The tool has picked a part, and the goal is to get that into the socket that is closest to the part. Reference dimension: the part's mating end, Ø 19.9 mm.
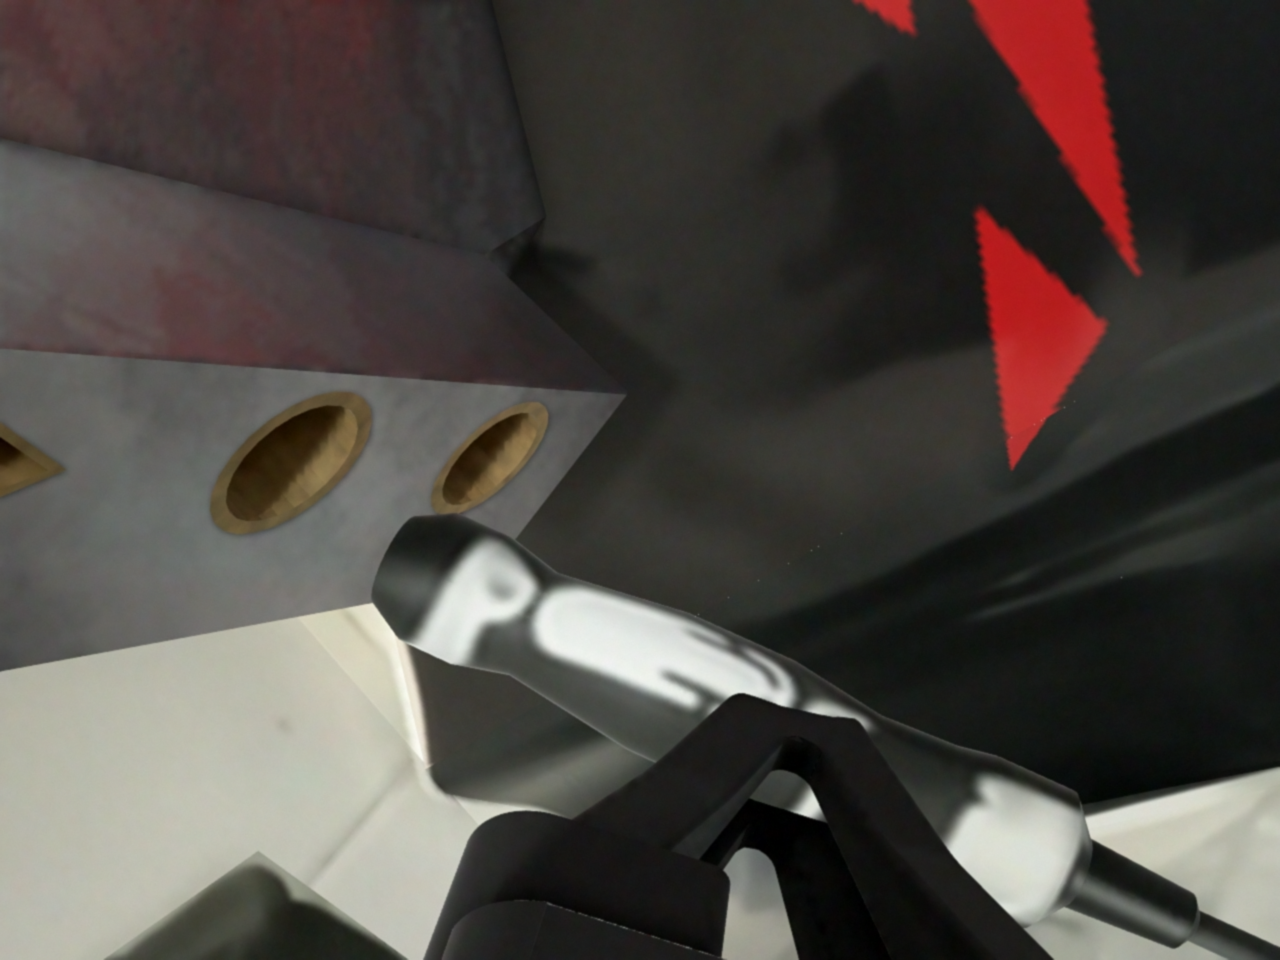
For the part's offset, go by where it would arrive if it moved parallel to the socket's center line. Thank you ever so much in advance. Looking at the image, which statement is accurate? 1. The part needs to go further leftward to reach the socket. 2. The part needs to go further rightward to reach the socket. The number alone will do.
1
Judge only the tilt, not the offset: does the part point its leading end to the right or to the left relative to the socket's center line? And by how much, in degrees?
Left, 22°
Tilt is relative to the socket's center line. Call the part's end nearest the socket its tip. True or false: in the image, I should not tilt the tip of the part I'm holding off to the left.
True
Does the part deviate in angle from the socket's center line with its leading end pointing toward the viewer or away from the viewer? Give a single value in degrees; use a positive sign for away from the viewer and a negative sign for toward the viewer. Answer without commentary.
-7
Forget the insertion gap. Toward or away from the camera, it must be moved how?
Toward the camera
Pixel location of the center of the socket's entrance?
x=293, y=464
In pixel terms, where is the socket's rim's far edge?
x=318, y=490
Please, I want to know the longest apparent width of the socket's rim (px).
158 px
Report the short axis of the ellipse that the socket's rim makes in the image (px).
76 px
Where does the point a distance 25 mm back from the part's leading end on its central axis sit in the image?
x=551, y=631
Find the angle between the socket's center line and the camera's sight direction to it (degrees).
61°
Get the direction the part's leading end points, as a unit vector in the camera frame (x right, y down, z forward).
[-0.91, -0.40, 0.11]
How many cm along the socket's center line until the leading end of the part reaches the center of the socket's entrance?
1.8 cm
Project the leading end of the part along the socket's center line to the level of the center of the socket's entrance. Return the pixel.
x=318, y=475
